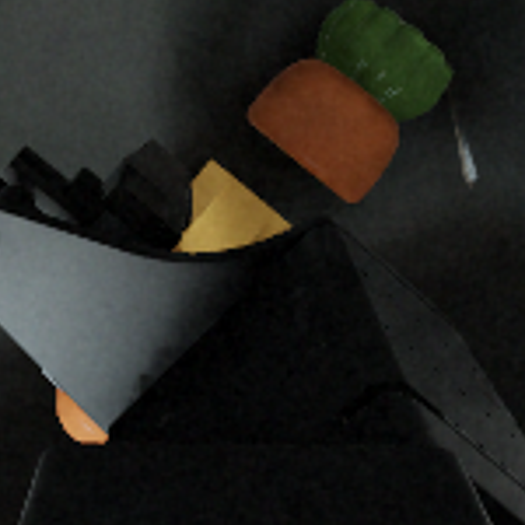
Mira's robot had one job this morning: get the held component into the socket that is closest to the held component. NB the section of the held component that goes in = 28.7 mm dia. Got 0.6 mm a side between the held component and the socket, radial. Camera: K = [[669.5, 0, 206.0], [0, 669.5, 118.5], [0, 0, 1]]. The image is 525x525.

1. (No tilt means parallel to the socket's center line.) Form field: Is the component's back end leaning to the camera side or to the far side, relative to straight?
The back end leans 5.0° to the camera side.
